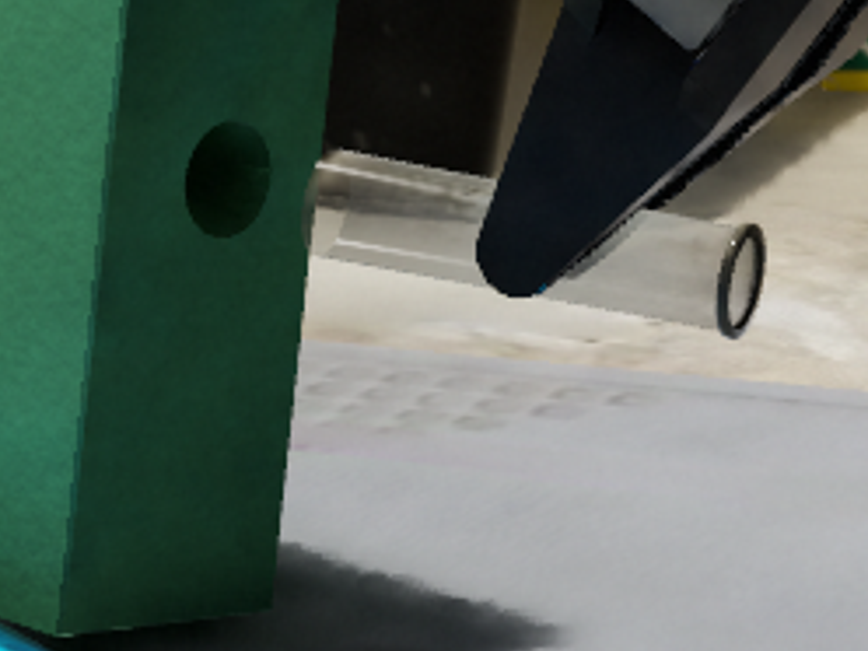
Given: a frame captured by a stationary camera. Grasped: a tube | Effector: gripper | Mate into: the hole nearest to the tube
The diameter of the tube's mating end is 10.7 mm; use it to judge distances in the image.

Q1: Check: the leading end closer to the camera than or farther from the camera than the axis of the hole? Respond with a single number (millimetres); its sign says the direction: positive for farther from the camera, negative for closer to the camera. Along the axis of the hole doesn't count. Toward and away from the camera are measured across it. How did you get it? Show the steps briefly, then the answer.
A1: Leading end at (325, 202), hole at (228, 179)
Gap along the axis ≈ 13.4 mm
Pushed straight in, it lands at (231, 182)
Its miss has a component of 4.0 px farther from the camera
Scale that way ≈ 7.05 px/mm
Offset = 4.0 / 7.05 = 0.6 mm
Answer: 0.6
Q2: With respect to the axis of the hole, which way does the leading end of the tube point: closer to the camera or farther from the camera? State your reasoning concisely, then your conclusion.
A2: If it were straight, the tube would be seen about 46° from end-on
It's seen about 66° from end-on
Its tail end leans 66 - 46 = 20° farther from the camera, so its leading end points closer to the camera
Answer: closer
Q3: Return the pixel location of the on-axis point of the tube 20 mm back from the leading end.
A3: (511, 237)
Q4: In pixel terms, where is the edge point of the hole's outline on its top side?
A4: (241, 120)
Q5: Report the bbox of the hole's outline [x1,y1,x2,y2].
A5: [184, 120, 271, 237]
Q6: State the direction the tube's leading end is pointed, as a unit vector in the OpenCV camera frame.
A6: [-0.92, -0.17, 0.35]
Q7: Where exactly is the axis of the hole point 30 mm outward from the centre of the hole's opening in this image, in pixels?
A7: (444, 226)
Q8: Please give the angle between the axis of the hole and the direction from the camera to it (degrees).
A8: 45
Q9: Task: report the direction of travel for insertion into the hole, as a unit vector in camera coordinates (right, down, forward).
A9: [-0.75, -0.16, 0.64]
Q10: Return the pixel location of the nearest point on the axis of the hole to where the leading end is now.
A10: (322, 199)
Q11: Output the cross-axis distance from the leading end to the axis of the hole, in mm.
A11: 0.6
